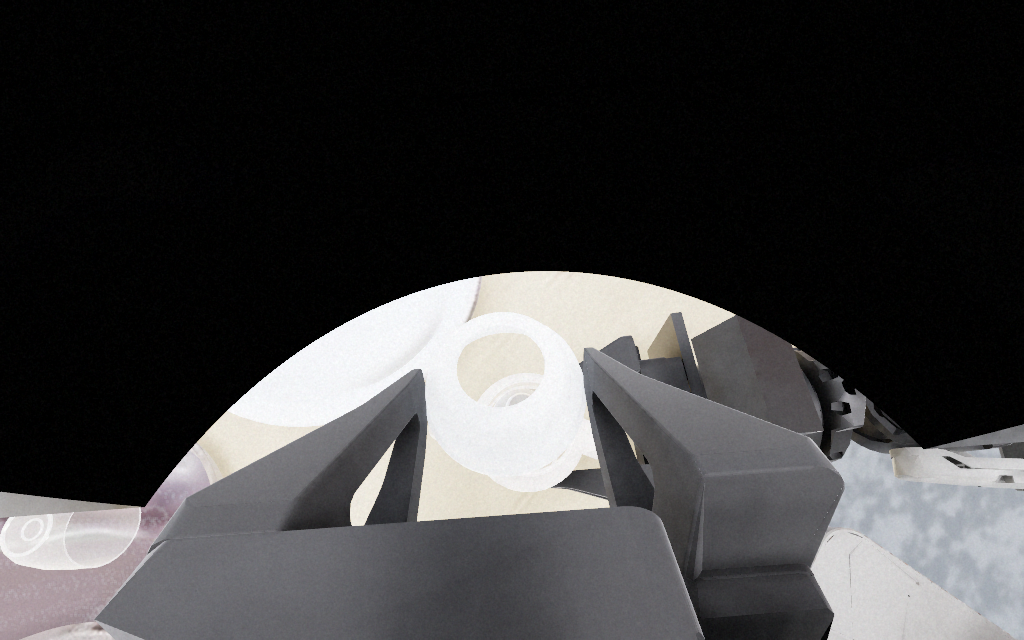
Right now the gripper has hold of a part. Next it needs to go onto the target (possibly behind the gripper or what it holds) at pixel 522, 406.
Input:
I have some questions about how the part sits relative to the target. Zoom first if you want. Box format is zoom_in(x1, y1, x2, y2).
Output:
zoom_in(380, 260, 610, 490)
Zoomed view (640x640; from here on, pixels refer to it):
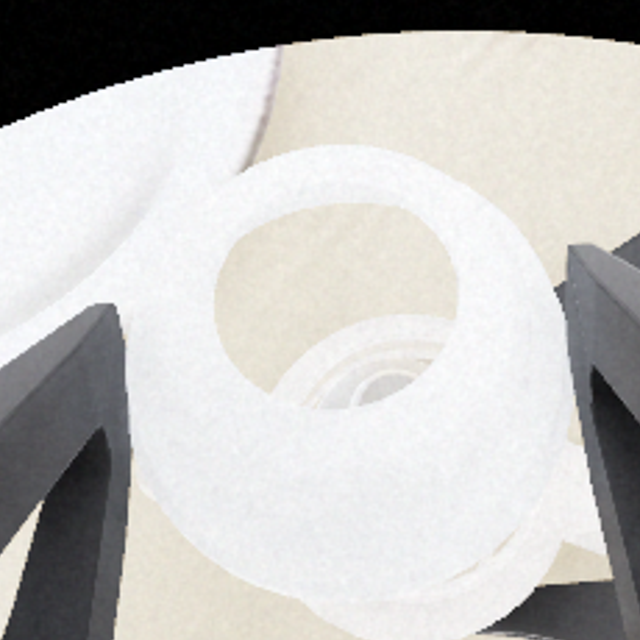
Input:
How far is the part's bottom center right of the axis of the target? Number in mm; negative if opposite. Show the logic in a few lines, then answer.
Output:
Bottom at (349, 375), target at (395, 408)
Gap along the axis ≈ 17.1 mm
Pushed straight on, it lands at (353, 404)
Its miss has a component of 42.3 px left
Scale that way ≈ 7.73 px/mm
Offset = 42.3 / 7.73 = 5.5 mm
Answer: -5.5
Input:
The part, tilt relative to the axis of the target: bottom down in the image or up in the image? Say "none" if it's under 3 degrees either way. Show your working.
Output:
Bottom at (349, 375)
20 mm back along its center line: (337, 304)
If it were straight, that would be at (343, 331)
The difference has a component of 27.4 px up in the image
At about 9.48 px/mm, that's 27.4 / 9.48 = 2.9 mm
Its tail end leans asin(2.9 / 20) = 8° that way, so its bottom points down in the image
Answer: Down
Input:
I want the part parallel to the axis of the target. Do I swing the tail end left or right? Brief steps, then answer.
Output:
Bottom at (349, 375)
20 mm back along its center line: (337, 304)
If it were straight, that would be at (343, 331)
The difference has a component of 6.2 px left
At about 9.76 px/mm, that's 6.2 / 9.76 = 0.6 mm
Its tail end leans asin(0.6 / 20) = 2° that way, so its bottom points right
Answer: Right
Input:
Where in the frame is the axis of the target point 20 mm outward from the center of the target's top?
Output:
(396, 374)
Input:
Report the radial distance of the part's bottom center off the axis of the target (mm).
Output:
5.5 mm
